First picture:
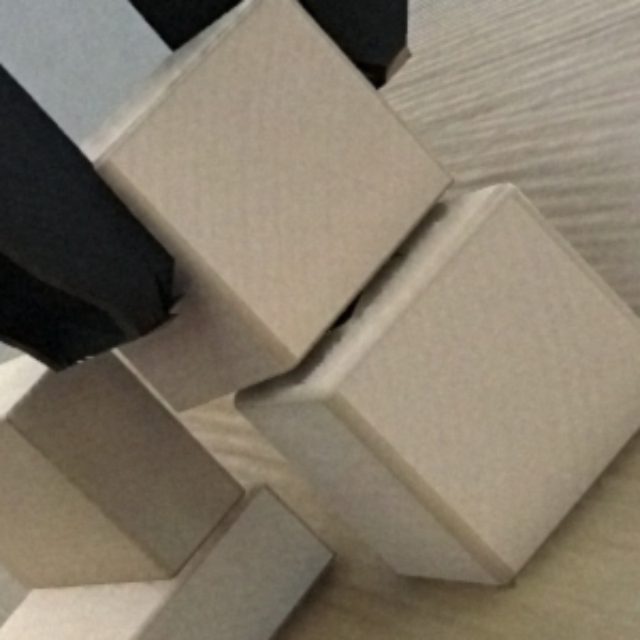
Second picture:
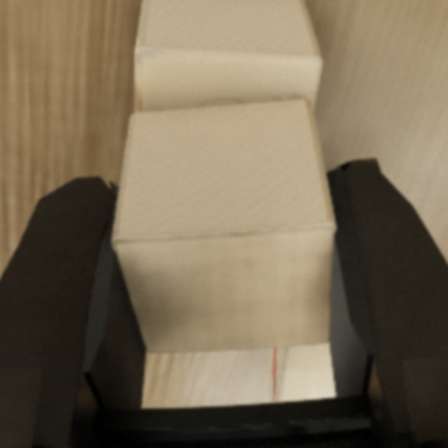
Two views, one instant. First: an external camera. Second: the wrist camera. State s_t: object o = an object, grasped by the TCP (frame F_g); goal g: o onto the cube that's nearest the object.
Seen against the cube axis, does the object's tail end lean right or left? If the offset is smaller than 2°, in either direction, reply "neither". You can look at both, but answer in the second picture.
neither
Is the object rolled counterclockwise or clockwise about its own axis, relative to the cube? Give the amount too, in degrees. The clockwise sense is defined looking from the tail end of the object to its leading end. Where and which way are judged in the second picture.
counterclockwise, 10°
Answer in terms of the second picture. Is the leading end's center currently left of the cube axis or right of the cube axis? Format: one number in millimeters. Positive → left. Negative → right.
-0.3
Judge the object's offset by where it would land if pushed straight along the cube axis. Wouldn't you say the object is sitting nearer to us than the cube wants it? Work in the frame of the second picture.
No
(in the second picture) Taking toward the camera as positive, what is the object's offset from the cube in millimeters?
-9.2 mm
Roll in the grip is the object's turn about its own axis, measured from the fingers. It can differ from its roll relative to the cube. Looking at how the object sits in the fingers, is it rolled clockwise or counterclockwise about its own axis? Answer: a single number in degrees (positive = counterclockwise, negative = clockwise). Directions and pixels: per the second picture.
0
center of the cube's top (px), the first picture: (362, 293)
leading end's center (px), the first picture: (314, 300)
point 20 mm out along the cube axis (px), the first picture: (235, 161)
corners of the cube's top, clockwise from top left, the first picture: (400, 208), (511, 175), (316, 392), (224, 401)
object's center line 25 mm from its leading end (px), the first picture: (161, 137)
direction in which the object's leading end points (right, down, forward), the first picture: [0.68, 0.71, 0.17]
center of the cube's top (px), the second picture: (223, 126)
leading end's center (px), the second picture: (228, 171)
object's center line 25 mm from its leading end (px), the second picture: (232, 277)
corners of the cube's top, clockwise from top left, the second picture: (134, 49), (326, 59), (299, 191), (133, 184)
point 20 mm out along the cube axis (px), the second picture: (228, 206)
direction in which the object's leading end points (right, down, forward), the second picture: [0.00, -0.58, 0.81]
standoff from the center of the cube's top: 1.4 mm
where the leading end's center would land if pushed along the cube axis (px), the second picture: (227, 165)
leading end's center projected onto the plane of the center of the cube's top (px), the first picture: (323, 309)
